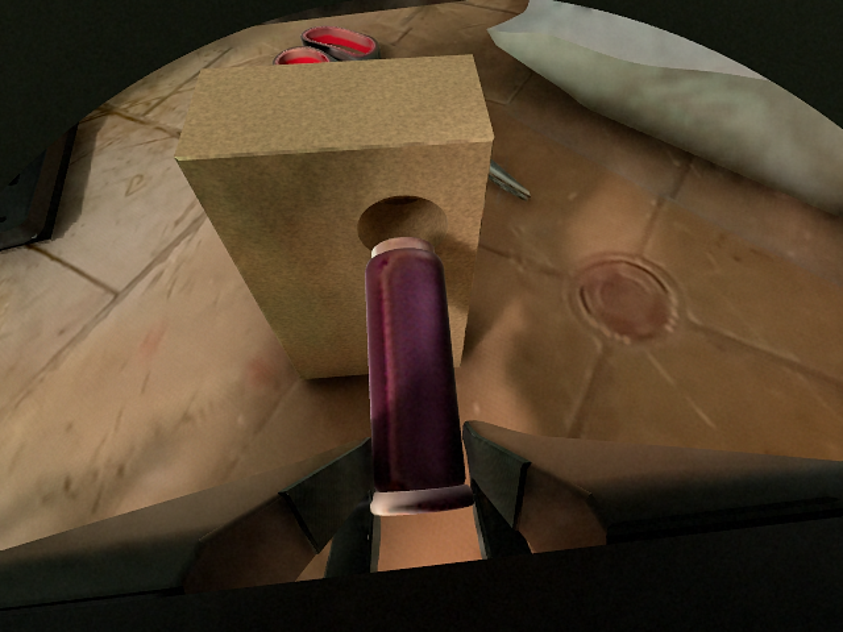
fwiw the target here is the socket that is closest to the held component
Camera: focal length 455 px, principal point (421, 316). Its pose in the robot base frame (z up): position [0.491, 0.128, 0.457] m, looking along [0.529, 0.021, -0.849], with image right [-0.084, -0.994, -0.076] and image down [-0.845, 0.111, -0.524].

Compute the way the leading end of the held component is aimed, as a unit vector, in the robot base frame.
[0.97, -0.02, 0.24]
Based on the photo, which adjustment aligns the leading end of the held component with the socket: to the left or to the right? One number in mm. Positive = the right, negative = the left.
0
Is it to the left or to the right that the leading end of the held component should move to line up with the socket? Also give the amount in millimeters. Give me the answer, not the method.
0 mm
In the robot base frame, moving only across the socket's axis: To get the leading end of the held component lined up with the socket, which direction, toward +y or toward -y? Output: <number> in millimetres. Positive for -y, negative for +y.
0
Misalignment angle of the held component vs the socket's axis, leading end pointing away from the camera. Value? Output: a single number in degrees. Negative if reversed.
-13.9
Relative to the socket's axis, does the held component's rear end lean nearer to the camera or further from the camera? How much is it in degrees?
further, 13.9°
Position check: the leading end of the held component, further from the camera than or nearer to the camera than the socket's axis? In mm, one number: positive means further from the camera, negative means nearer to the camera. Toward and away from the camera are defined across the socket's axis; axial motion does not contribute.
0
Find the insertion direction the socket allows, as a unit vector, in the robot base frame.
[1.00, 0.00, 0.00]
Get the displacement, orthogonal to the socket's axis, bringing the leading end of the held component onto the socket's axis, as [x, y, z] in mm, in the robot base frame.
[0.0, -0.4, -0.4]
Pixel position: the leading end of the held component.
(403, 250)
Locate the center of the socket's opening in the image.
(403, 229)
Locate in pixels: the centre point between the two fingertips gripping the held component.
(420, 453)
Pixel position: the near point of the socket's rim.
(400, 195)
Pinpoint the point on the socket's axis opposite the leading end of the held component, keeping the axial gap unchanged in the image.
(404, 251)
